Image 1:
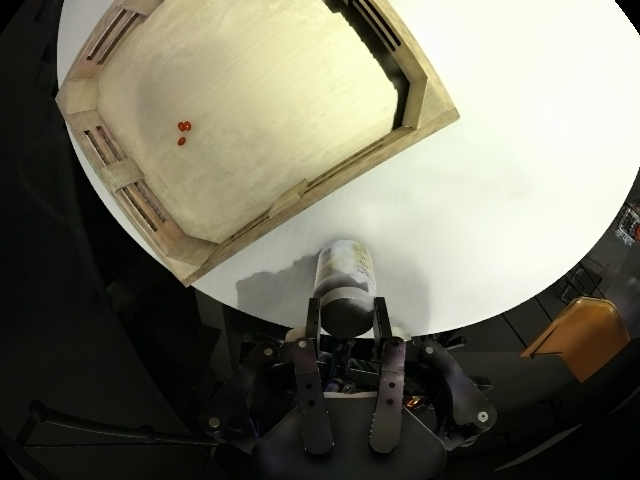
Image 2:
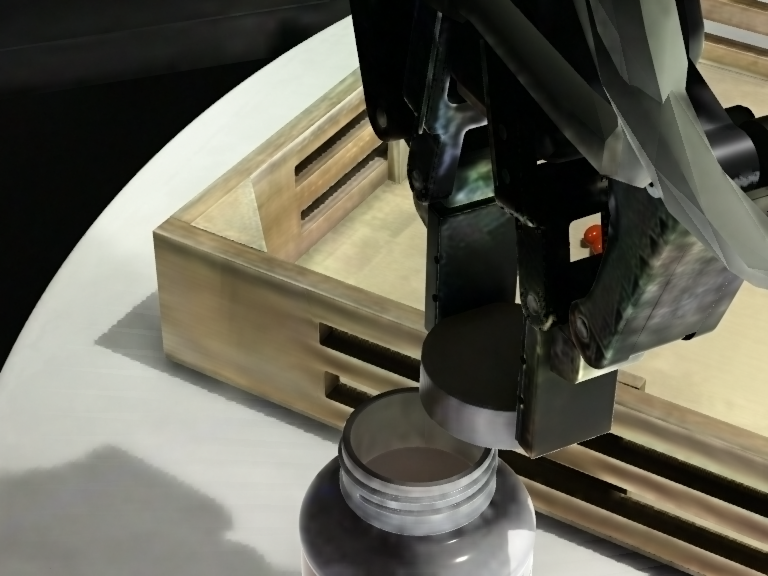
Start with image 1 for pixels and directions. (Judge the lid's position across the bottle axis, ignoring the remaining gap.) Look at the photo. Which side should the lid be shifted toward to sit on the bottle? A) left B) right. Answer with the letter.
A

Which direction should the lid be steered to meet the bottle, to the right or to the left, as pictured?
It should be steered to the left.

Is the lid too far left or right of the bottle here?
right

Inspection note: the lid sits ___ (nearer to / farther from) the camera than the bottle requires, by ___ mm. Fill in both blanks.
Nearer to, 22 mm
